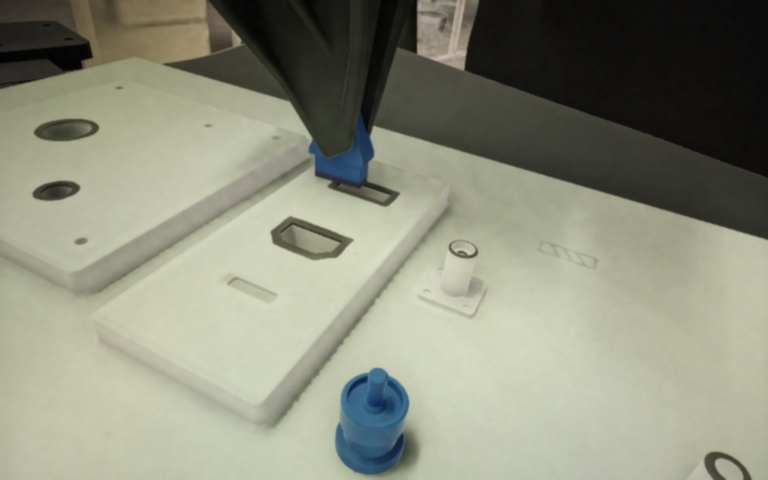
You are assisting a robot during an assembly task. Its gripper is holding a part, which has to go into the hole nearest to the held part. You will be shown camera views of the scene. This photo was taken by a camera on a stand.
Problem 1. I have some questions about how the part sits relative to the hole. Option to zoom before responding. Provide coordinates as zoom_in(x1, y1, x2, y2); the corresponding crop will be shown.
zoom_in(270, 130, 440, 300)
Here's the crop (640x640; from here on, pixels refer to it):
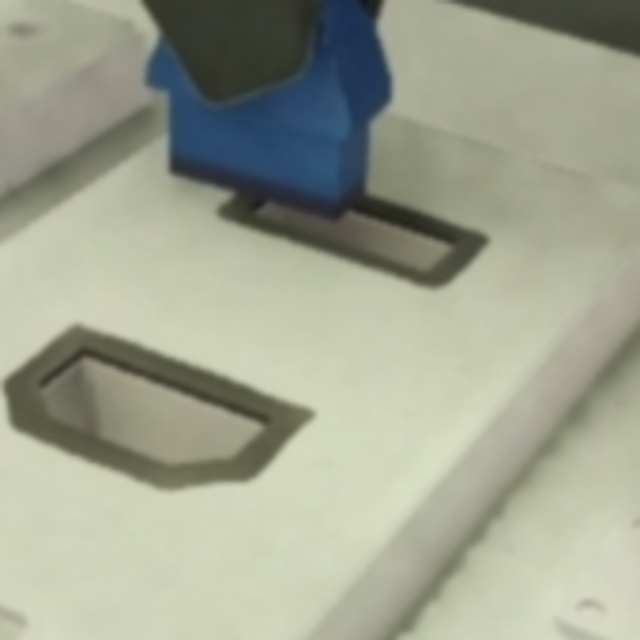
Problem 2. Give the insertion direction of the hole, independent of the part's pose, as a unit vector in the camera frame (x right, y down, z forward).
[-0.10, 0.82, 0.57]
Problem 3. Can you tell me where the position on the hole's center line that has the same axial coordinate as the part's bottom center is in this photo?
[354, 218]
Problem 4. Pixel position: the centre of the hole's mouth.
[353, 225]
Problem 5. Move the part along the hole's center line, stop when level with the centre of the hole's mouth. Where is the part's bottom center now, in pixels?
[266, 190]
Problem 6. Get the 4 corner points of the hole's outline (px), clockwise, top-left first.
[246, 210], [285, 181], [461, 239], [427, 272]
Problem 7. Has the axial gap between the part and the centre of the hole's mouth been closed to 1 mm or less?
yes
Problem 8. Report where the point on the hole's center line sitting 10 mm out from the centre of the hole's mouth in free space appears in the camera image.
[362, 131]
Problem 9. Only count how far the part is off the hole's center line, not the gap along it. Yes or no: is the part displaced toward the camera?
No
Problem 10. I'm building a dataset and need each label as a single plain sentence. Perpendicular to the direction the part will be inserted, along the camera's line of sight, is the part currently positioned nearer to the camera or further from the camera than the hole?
It is positioned further from the camera.
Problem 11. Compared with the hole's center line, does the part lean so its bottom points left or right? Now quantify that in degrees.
right, 1 deg
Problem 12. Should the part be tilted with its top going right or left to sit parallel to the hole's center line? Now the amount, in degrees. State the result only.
right, 1 deg
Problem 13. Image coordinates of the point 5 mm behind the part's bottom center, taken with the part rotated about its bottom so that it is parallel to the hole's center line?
[269, 137]
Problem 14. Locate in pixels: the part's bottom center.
[267, 183]
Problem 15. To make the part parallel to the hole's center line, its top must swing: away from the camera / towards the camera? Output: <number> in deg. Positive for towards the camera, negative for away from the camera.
0
